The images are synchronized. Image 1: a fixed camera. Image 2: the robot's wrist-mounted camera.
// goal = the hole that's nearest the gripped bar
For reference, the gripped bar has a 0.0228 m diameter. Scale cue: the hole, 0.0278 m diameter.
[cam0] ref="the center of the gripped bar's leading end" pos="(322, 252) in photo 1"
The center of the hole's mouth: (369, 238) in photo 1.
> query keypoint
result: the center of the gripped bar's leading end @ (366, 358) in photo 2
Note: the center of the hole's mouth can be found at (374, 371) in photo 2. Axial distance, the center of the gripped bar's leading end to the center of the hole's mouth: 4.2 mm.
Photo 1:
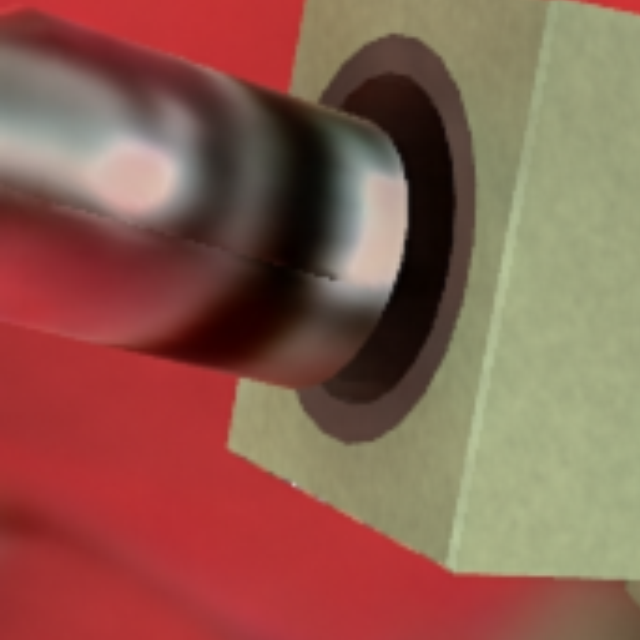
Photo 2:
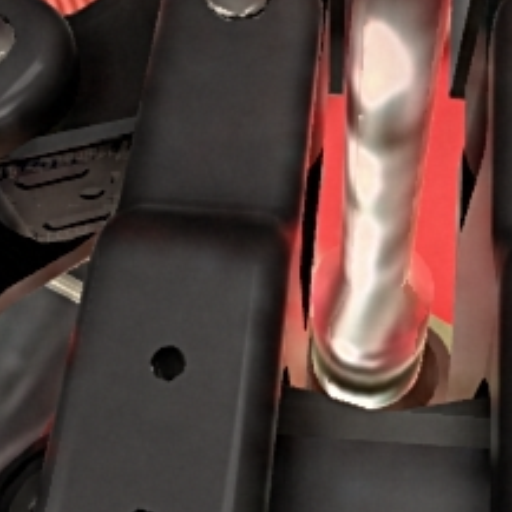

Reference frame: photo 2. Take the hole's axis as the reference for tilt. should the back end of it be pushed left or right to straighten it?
left

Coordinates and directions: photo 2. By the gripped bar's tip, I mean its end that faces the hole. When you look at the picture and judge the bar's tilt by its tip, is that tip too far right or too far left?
The tip is too far left.
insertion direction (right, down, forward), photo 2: [0.00, 0.72, 0.69]

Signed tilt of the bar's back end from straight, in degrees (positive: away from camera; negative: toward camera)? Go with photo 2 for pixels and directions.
-8°
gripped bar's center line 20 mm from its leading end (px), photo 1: (99, 188)
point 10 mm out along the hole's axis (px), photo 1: (257, 223)
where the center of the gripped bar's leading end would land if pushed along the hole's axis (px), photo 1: (368, 258)
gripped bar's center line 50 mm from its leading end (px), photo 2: (379, 225)
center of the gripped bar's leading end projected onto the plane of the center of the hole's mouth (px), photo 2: (367, 369)
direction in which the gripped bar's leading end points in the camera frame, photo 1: [0.66, 0.22, 0.72]
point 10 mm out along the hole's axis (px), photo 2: (373, 344)
